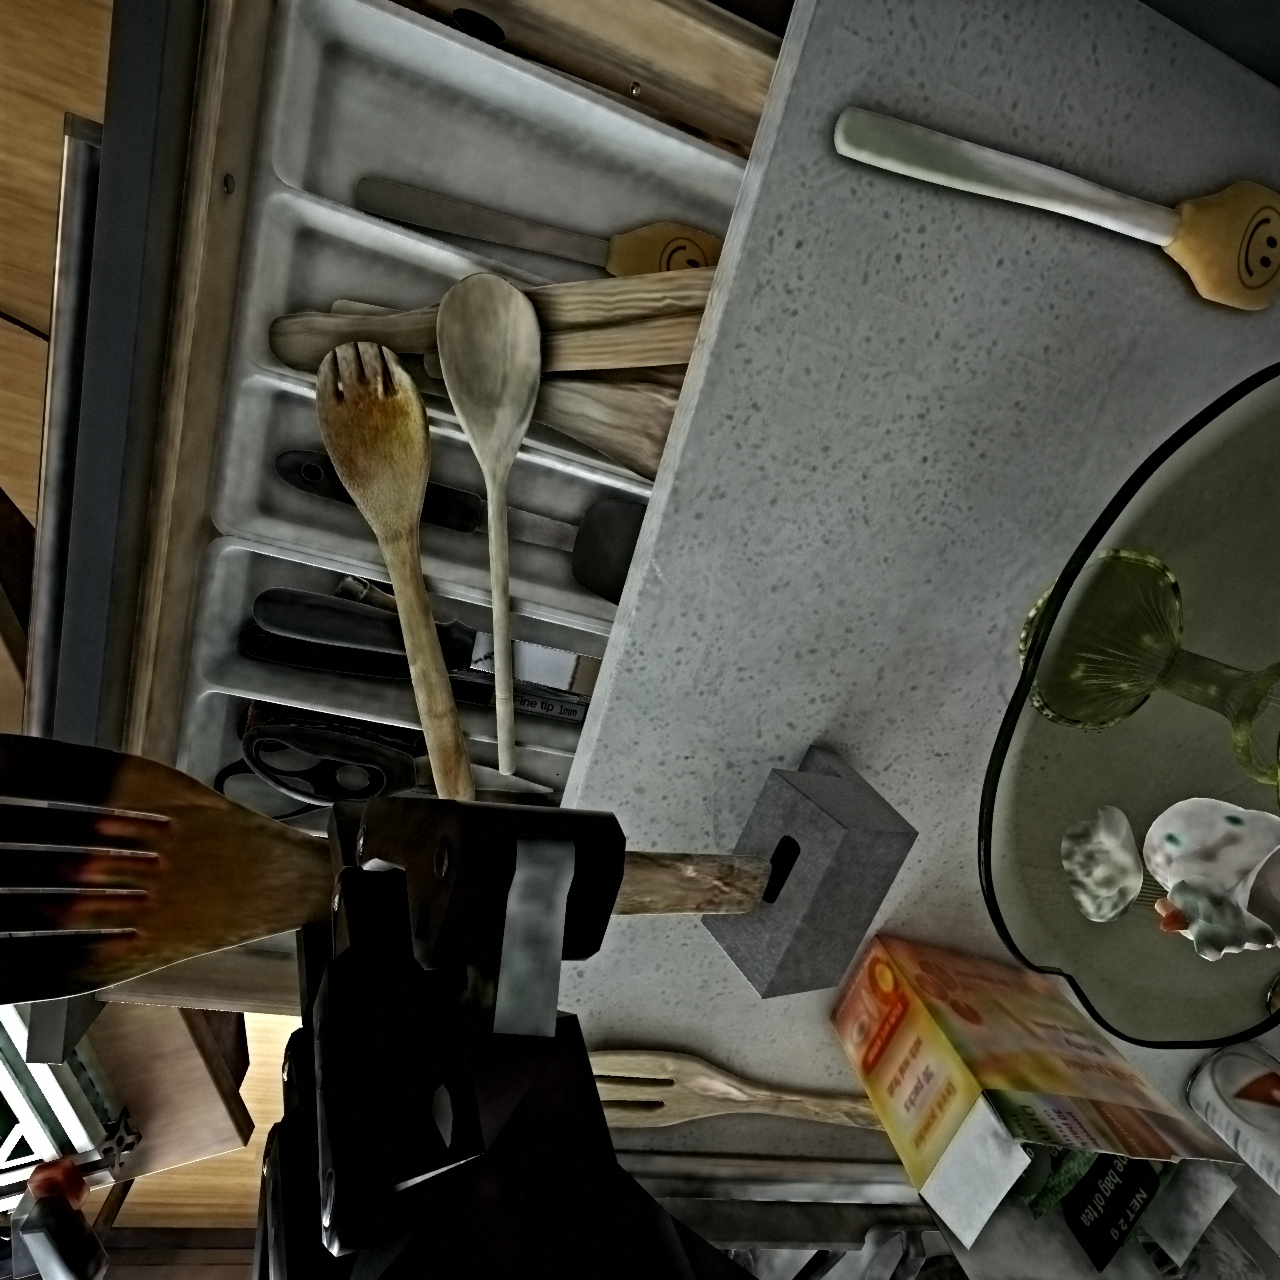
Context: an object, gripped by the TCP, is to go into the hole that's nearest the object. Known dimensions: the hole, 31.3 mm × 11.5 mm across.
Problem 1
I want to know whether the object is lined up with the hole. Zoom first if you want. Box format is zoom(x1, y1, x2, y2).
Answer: zoom(580, 800, 830, 1050)
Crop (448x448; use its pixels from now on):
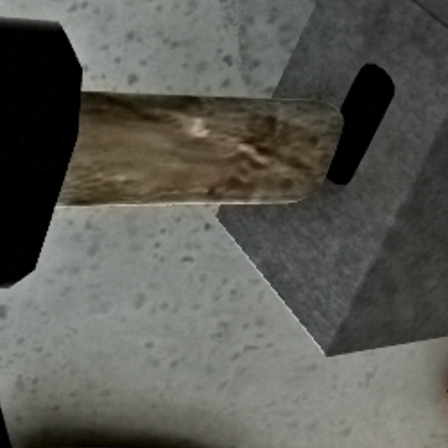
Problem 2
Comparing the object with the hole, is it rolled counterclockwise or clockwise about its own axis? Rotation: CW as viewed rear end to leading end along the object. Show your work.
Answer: Across its leading end, its midline runs from [317, 187] to [344, 114]
Matched to the hole, that would run from [314, 184] to [347, 117]
So it's rolled about 7° counterclockwise
Answer: Counterclockwise
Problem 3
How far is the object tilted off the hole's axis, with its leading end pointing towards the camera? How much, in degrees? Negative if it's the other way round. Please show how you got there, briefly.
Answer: Leading end at [330, 151]
50 mm back along its center line: [174, 150]
If it were straight, that would be at [174, 154]
The difference has a component of 0.8 px towards the camera
At about 3.07 px/mm, that's 0.8 / 3.07 = 0.3 mm
Its rear end leans asin(0.3 / 50) = 0° that way
Answer: 0
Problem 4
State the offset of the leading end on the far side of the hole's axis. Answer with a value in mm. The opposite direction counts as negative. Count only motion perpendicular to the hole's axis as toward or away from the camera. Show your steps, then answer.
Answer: Leading end at [330, 151], hole at [355, 124]
Gap along the axis ≈ 2.2 mm
Pushed straight in, it lands at [336, 151]
Its miss has a component of 20.5 px away from the camera
Scale that way ≈ 3.21 px/mm
Offset = 20.5 / 3.21 = 6.4 mm
Answer: 6.4
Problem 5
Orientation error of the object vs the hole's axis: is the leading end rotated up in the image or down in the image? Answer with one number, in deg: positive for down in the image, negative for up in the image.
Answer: 1
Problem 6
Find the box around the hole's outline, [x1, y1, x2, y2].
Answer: [319, 64, 394, 184]
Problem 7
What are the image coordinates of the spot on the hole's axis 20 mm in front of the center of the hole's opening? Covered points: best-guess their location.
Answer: [297, 124]
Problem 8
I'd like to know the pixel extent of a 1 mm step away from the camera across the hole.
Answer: 3.2
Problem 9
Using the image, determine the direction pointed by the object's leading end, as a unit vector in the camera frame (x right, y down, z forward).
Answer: [0.78, 0.22, 0.58]
